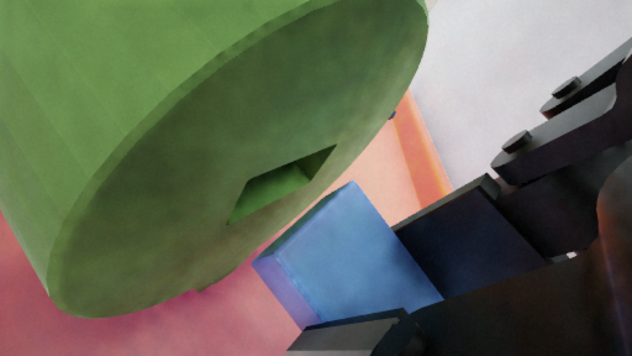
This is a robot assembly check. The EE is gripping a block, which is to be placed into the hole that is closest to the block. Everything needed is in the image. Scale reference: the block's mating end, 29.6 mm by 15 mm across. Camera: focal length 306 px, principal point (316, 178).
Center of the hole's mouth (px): (285, 181)
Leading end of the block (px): (303, 218)
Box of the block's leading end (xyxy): [246, 177, 355, 263]
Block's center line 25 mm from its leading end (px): (366, 301)
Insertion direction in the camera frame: [-0.66, -0.72, 0.23]
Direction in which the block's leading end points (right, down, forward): [-0.60, -0.80, -0.02]
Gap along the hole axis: 9.5 mm
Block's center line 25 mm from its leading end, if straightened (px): (377, 303)
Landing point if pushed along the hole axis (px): (278, 189)

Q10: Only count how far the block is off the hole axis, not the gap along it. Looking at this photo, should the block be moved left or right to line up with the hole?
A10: It should be moved right.

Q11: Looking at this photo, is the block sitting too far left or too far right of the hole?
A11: It's sitting too far left.

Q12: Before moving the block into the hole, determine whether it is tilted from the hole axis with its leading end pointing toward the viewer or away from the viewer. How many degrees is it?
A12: Toward, 15°

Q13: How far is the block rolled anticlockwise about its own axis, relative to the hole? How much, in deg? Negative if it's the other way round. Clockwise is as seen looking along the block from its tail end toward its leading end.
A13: 11

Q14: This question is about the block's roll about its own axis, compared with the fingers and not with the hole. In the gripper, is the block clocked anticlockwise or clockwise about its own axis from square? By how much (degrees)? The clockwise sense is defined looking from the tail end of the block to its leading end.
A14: Clockwise, 2°

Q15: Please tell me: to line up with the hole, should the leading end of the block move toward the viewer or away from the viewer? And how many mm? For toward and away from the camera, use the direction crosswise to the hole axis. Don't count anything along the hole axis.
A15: Toward, 0.5 mm

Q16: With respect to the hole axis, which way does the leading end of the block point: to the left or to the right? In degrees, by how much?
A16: Right, 4°

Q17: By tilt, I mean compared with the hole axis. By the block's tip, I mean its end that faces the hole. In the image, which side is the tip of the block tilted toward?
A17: Right

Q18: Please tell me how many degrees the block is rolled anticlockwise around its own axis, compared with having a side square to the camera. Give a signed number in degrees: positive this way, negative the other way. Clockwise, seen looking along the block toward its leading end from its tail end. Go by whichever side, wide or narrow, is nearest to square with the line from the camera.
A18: -32
